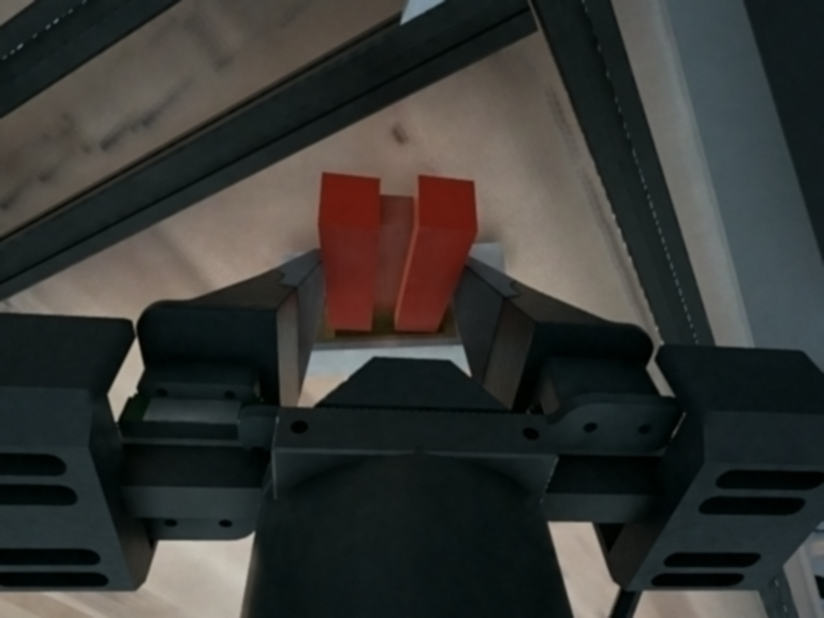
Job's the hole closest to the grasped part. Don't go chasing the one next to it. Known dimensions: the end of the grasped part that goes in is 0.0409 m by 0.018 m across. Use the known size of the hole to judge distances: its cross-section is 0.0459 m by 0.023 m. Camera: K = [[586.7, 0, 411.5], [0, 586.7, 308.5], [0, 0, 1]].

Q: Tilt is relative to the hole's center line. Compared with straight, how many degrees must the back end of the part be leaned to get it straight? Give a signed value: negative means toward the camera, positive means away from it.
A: +3°

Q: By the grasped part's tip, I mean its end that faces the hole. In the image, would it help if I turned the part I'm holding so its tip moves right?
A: Yes

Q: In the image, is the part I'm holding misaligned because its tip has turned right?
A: No

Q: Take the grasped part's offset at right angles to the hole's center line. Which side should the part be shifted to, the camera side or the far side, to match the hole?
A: The far side, 2 mm.

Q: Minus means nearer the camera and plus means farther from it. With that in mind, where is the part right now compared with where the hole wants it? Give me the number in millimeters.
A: -2 mm
